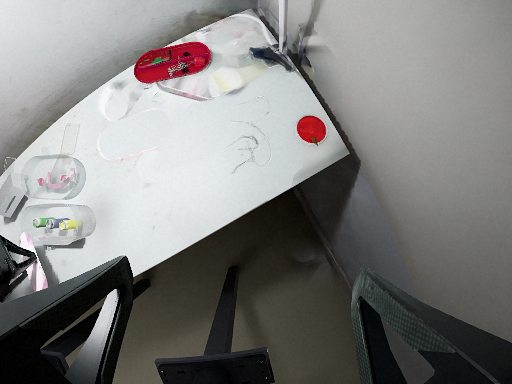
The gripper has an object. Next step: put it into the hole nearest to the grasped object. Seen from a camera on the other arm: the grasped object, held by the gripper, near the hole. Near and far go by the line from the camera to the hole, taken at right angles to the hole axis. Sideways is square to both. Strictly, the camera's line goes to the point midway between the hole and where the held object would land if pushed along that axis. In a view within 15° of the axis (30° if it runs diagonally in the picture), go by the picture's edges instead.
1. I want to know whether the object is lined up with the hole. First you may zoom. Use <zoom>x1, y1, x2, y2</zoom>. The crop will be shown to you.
<zoom>0, 130, 190, 320</zoom>
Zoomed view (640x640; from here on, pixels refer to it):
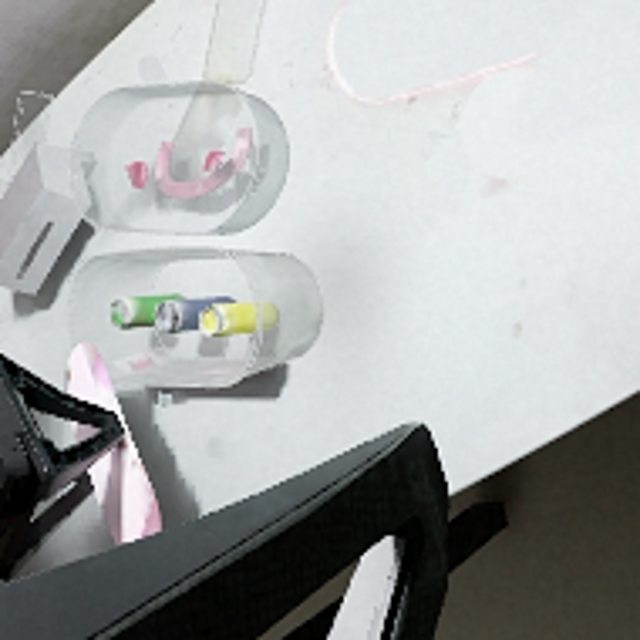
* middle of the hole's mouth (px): (33, 250)
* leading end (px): (72, 352)
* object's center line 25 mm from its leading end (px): (84, 388)
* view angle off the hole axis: 47°
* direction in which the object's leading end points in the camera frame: [-0.69, -0.67, 0.28]

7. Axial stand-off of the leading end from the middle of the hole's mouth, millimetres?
Hard to tell from this far: probably 69 to 130 mm. A closer look would settle it.
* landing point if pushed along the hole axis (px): (40, 233)
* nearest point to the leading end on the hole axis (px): (66, 369)
